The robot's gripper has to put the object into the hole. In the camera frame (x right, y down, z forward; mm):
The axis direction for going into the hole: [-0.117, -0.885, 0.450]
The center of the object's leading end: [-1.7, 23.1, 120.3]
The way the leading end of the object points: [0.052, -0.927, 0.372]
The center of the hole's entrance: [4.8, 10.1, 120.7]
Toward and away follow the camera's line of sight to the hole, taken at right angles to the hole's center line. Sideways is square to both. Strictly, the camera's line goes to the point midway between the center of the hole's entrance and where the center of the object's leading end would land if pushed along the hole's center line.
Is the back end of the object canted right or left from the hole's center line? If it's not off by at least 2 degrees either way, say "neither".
left

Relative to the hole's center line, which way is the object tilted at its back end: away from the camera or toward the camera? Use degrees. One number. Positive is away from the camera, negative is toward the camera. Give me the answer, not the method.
5

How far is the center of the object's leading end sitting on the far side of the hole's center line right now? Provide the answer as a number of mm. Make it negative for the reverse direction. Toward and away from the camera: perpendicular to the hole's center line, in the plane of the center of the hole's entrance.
5.1

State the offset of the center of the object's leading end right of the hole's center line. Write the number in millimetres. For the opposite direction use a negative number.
-8.1
